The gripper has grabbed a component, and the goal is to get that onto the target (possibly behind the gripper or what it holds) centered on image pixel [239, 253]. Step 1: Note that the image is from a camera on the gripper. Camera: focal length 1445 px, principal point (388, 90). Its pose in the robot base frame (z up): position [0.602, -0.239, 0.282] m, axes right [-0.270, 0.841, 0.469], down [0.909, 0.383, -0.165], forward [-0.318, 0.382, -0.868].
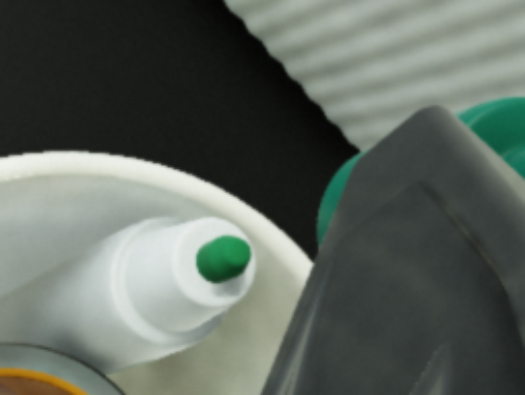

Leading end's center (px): (395, 233)
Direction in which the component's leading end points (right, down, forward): [-0.46, 0.18, 0.87]
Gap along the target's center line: 35 mm
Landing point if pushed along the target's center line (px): (253, 257)
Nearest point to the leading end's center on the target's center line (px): (378, 228)
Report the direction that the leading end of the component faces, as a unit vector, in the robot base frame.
[0.01, 0.01, -1.00]
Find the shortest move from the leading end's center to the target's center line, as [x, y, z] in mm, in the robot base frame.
[0.2, -1.9, 0.0]
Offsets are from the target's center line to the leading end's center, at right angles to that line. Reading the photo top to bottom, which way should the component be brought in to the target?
Toward the top
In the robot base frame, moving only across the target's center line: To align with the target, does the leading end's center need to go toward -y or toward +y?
-y
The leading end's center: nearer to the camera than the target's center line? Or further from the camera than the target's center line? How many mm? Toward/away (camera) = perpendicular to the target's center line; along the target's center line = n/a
Further, 2 mm
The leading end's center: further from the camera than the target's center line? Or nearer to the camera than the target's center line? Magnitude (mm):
Further, 2 mm
